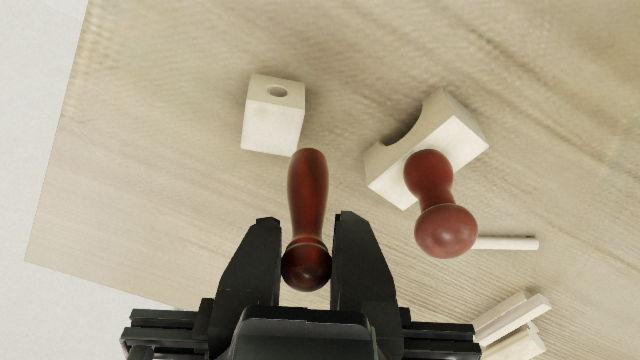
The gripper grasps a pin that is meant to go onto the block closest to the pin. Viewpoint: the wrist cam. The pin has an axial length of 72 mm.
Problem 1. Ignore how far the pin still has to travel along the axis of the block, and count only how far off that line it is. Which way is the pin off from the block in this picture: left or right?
right
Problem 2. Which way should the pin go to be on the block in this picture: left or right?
left
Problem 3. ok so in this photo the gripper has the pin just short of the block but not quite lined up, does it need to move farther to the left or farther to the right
farther to the left
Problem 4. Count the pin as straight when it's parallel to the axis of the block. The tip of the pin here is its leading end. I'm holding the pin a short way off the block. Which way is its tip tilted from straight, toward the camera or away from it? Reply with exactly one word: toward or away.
away
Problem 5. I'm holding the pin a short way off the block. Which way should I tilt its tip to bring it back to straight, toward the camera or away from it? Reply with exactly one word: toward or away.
toward
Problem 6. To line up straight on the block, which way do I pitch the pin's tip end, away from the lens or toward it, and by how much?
Toward the lens, 3°
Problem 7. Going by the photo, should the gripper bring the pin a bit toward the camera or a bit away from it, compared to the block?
A bit toward the camera, 2.3 mm.
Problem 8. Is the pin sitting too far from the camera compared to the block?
Yes
